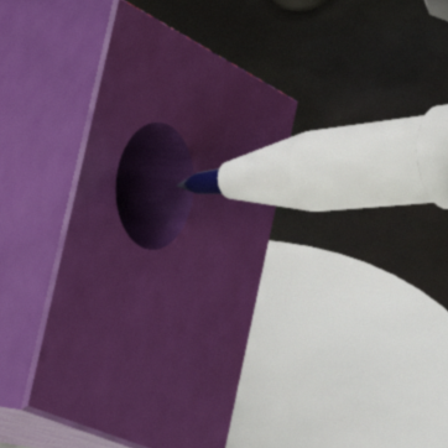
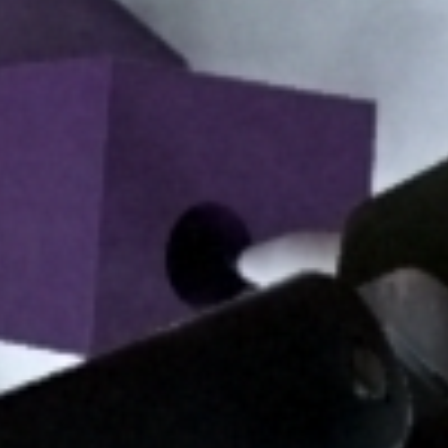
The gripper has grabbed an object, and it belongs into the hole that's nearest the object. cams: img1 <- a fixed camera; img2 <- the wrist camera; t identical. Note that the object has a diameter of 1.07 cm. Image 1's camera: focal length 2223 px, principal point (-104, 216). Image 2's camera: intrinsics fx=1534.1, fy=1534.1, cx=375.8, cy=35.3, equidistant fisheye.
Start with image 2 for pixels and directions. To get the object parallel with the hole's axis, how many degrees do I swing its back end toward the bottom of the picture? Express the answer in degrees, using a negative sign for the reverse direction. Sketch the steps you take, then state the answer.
Leading end at (224, 260)
20 mm back along its center line: (309, 268)
If it were straight, that would be at (327, 267)
The difference has a component of 2.4 px toward the bottom of the picture
At about 8.35 px/mm, that's 2.4 / 8.35 = 0.3 mm
Its back end leans asin(0.3 / 20) = 1° that way, so its leading end points toward the top of the picture
Final answer: -1
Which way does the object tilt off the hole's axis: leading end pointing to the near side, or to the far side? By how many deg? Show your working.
If it were straight, the object would be seen about 38° from end-on
It's seen about 31° from end-on
Its back end leans 38 - 31 = 7° to the near side, so its leading end points to the far side
Final answer: Far side, 7°
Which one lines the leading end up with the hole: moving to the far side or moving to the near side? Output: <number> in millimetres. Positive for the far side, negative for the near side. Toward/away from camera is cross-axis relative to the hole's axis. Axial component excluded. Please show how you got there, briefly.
Image 2: leading end at (224, 260), hole at (210, 257)
Image 1: leading end at (175, 185), hole at (155, 186)
Let g be the gap along the axis, d the offset away from image 2's camera, and s the offset downward in image 2
s ≈ 0.3 mm
In image 2 it looks 1.8 mm out along the axis: 0.61 g + 0.79 d = 1.8
In image 1 it looks 2.3 mm out along the axis: 0.79 g - 0.15 d - 0.59 s = 2.3
Solving: g = 3.1 mm, d = -0.1 mm
Final answer: 0.1
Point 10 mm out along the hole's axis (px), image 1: (227, 189)
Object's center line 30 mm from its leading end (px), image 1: (411, 160)
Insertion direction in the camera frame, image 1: [-0.72, -0.05, 0.70]
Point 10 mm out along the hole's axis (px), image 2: (258, 260)
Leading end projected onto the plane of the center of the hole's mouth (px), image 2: (209, 259)
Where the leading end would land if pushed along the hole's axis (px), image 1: (154, 184)
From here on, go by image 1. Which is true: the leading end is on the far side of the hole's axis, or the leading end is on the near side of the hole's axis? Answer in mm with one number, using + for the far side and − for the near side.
-0.2
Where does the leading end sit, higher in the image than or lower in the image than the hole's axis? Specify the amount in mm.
Higher, 0.1 mm
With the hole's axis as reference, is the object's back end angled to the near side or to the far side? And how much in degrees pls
Far side, 1°
